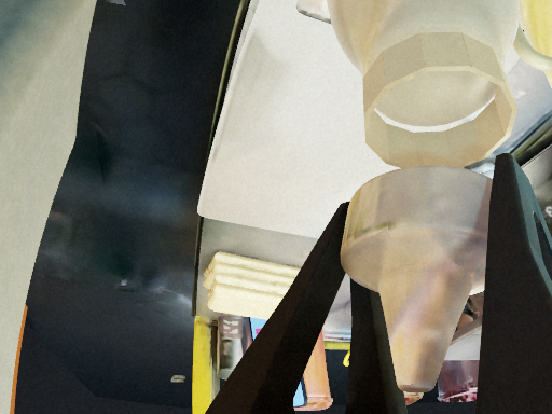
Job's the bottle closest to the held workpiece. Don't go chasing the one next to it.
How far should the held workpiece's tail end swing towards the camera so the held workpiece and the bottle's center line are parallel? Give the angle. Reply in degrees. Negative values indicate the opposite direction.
-2

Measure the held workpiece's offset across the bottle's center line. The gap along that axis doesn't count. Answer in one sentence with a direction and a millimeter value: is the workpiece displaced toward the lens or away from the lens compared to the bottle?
It is displaced 17 mm away from the lens.

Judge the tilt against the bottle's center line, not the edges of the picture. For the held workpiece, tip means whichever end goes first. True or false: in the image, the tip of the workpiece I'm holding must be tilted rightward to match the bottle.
False

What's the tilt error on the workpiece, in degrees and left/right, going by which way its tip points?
10° right

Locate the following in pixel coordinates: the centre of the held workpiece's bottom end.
(432, 212)

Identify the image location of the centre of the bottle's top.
(441, 125)

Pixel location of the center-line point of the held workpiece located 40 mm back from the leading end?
(425, 364)

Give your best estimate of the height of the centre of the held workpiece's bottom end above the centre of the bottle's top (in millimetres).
15 mm

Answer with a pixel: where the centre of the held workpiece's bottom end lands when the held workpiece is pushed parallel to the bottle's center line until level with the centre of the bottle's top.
(425, 168)

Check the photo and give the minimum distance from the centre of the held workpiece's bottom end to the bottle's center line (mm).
18 mm
